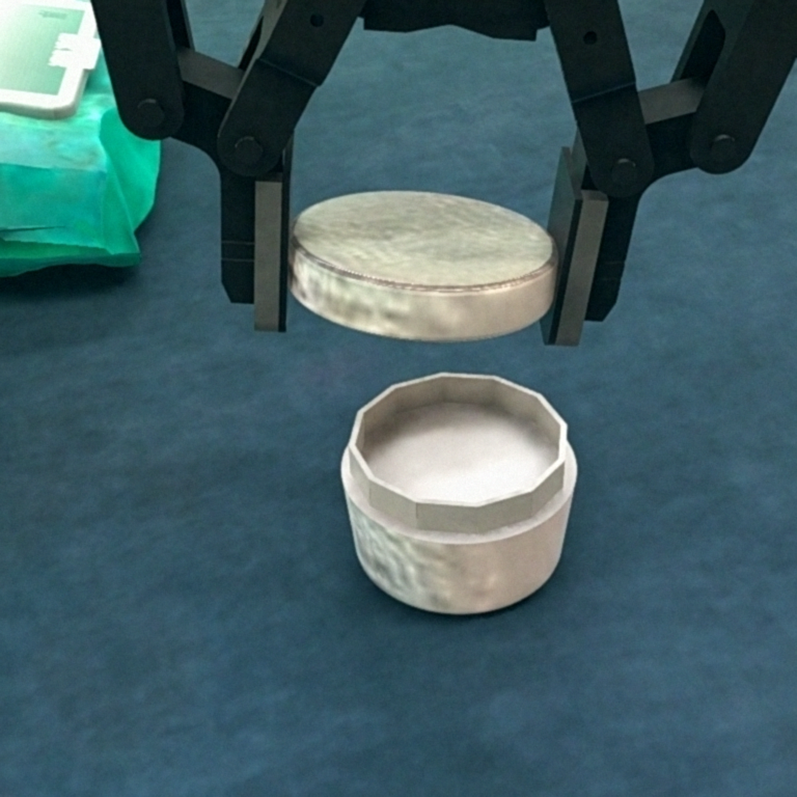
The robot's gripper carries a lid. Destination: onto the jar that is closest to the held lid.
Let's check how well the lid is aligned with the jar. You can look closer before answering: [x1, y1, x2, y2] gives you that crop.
[210, 120, 660, 570]
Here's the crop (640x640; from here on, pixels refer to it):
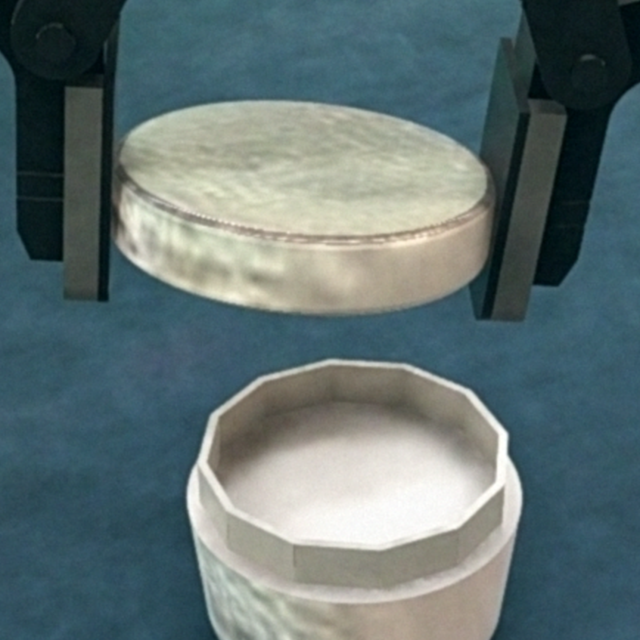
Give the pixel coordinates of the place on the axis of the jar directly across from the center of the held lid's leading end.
[354, 239]
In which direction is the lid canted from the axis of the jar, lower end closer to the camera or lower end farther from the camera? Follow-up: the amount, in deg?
closer, 8 degrees
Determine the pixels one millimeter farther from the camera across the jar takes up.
3.8
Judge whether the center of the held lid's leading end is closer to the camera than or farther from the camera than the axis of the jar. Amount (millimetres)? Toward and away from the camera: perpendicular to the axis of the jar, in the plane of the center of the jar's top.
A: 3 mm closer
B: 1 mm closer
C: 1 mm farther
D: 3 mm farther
C
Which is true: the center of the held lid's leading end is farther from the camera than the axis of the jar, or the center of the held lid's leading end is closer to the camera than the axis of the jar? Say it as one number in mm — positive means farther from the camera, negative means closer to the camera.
+1
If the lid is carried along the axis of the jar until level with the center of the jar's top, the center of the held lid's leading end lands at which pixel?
[301, 445]
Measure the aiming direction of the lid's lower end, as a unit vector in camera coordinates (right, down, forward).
[-0.07, 0.88, 0.47]
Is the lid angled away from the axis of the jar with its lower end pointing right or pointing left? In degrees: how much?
left, 5 degrees
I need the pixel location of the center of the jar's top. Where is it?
[353, 448]
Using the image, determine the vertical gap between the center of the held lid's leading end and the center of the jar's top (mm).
39 mm
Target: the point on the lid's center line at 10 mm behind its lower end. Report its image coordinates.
[303, 173]
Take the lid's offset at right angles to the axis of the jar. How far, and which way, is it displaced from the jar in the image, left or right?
8 mm left
